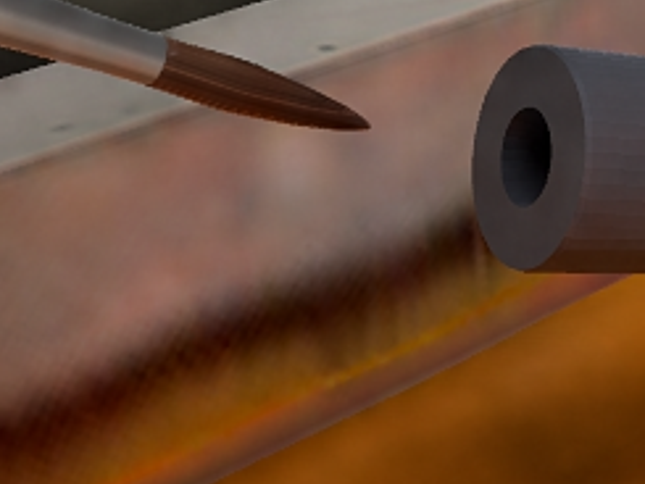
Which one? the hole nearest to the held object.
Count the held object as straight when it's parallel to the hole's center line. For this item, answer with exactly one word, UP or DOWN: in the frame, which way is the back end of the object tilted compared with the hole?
UP
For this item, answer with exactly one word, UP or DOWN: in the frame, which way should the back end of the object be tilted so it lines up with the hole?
DOWN
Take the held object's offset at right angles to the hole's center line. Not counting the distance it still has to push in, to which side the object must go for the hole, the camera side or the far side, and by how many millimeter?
To the far side, 4 mm.
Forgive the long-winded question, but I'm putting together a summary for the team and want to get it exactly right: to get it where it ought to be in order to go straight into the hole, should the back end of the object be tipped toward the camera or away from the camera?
Away
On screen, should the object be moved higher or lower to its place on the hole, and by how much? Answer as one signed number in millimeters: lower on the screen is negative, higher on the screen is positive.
-2 mm
